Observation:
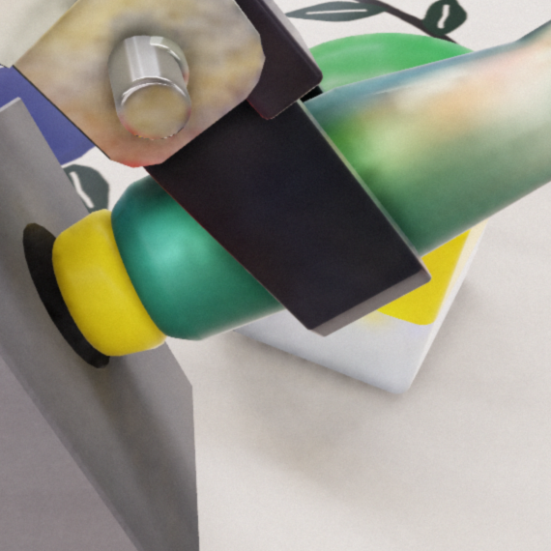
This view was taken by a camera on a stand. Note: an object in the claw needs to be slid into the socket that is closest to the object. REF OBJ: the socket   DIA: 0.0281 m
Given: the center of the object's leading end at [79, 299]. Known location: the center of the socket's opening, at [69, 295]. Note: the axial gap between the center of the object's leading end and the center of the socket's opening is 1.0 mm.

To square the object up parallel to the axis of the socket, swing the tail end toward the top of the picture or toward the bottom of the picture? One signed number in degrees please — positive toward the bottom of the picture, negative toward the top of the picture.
-2.8
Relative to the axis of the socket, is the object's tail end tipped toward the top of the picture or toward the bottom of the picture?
down
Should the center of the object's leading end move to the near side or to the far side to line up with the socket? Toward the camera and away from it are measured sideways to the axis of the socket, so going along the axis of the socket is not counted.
near side
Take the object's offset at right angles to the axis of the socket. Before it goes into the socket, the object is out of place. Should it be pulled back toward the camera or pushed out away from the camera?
Pulled back
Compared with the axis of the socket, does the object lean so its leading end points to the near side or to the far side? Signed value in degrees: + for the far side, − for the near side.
-1.5
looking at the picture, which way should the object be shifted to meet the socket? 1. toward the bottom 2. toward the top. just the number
2
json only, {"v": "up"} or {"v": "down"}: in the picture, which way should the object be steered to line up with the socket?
{"v": "up"}
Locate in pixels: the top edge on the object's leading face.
[52, 239]
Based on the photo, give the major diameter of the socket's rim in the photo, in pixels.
163 px
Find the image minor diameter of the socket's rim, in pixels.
49 px
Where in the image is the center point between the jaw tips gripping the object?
[322, 217]
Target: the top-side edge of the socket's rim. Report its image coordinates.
[31, 222]
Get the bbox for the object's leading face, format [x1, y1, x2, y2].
[46, 240, 109, 359]
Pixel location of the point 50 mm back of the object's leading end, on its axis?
[365, 168]
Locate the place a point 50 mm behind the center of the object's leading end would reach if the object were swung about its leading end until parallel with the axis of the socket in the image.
[360, 153]
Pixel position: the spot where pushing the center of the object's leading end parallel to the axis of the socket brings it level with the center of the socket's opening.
[74, 302]
